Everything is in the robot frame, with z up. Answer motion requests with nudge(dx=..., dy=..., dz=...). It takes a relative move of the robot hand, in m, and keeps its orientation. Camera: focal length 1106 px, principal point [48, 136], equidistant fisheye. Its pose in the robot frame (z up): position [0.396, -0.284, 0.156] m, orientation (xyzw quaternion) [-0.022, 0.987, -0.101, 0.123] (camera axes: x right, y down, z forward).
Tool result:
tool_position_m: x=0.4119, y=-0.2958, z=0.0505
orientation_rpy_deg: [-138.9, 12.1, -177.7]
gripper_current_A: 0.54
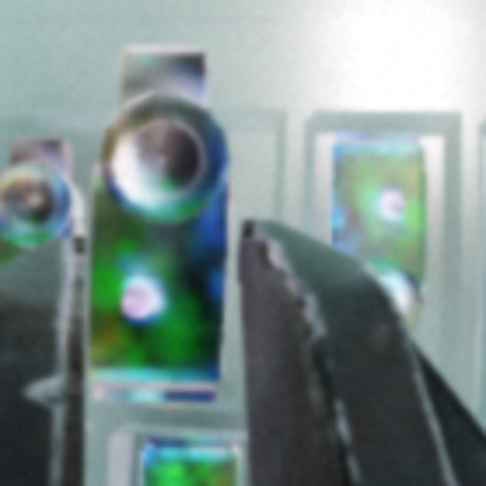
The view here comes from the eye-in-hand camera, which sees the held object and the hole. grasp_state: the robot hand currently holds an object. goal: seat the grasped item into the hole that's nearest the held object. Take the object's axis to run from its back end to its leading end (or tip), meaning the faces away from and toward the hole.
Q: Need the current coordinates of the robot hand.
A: x=0.4119, y=-0.2958, z=0.0505

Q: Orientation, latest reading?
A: [-138.9, 12.1, -177.7]

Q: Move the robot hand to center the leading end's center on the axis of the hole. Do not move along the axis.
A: nudge(dx=-0.0002, dy=0.0001, dz=0.0000)
